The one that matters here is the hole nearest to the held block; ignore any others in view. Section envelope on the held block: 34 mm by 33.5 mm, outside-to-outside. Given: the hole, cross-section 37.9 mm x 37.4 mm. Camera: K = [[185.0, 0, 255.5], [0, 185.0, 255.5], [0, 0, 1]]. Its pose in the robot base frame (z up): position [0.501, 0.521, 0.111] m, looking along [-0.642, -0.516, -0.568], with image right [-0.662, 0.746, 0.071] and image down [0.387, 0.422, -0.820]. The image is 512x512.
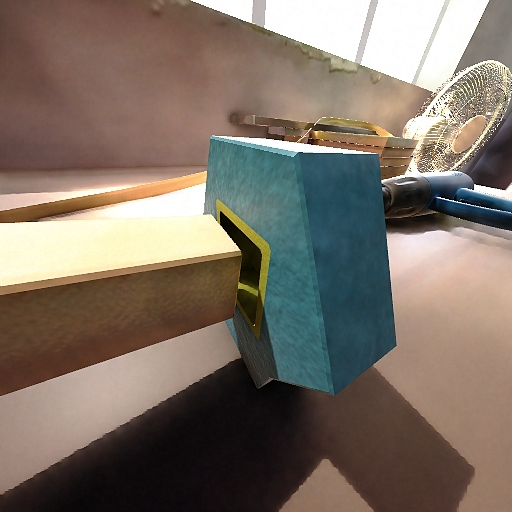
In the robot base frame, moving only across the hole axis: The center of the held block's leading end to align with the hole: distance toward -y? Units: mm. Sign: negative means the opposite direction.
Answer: -4.3
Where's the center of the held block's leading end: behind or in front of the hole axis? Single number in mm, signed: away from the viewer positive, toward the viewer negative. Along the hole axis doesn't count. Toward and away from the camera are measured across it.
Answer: 3.9
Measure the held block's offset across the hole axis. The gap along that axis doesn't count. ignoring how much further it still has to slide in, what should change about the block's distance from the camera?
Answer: make it closer
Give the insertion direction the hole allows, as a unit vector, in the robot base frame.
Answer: [-0.94, 0.33, 0.00]
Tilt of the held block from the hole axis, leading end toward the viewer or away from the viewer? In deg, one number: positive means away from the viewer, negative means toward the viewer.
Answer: 3
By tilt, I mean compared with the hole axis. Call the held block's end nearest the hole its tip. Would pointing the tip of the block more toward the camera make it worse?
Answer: No
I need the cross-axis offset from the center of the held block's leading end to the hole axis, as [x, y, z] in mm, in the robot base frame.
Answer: [1.5, 4.3, 0.7]
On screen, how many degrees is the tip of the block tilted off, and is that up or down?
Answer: 4°, down
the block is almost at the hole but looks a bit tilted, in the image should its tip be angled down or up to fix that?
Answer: its tip should be angled up.
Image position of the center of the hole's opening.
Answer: [236, 266]
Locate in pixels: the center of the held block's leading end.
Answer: [222, 264]
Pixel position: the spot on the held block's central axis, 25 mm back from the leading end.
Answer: [159, 276]
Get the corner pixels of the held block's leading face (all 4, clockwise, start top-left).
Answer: [211, 213], [244, 251], [234, 319], [210, 272]
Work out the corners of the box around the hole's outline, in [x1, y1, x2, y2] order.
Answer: [219, 209, 262, 327]
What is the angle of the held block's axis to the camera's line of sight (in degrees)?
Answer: 72
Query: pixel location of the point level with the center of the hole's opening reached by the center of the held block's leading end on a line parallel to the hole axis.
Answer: [232, 262]
